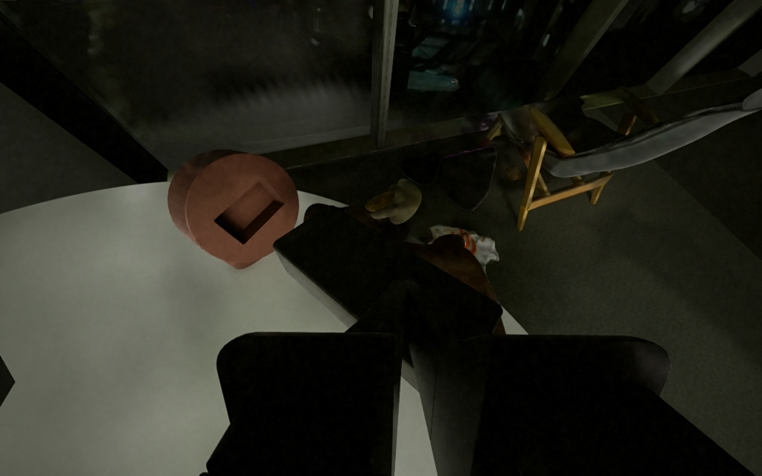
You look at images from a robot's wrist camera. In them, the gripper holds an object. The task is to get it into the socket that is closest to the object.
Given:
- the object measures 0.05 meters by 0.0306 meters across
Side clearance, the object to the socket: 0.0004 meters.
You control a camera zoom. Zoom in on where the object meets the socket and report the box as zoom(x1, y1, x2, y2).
zoom(120, 90, 390, 360)
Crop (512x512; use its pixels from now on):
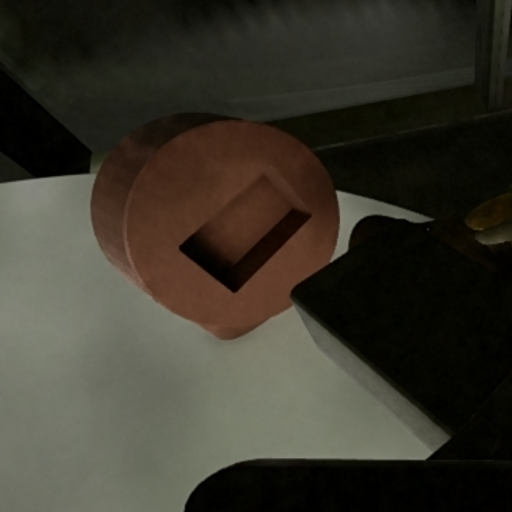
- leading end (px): (357, 279)
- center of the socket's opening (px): (253, 229)
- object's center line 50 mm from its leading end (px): (455, 351)
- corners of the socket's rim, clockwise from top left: (176, 248), (271, 163), (313, 214), (234, 294)
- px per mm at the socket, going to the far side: 2.2
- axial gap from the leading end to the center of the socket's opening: 65.3 mm
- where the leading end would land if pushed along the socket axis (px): (261, 237)
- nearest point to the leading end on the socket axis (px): (349, 270)

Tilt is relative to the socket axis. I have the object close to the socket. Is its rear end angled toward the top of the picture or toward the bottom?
Bottom

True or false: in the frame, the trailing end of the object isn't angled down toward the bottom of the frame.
False

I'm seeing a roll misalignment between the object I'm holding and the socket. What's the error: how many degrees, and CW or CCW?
12.5° CW

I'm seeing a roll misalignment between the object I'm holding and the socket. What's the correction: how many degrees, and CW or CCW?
12.5° CCW

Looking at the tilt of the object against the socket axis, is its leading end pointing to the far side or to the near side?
near side

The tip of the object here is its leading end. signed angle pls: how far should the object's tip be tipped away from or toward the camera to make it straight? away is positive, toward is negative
+5.1°

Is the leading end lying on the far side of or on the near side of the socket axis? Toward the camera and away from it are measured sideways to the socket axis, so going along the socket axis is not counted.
far side

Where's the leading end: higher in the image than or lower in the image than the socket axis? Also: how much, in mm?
lower, 1.7 mm

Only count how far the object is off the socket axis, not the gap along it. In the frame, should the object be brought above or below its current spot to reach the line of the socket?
Above

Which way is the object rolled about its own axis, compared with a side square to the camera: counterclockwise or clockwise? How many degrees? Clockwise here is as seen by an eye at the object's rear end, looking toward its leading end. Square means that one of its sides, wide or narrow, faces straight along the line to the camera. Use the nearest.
clockwise, 23.4°
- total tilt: 11.2°
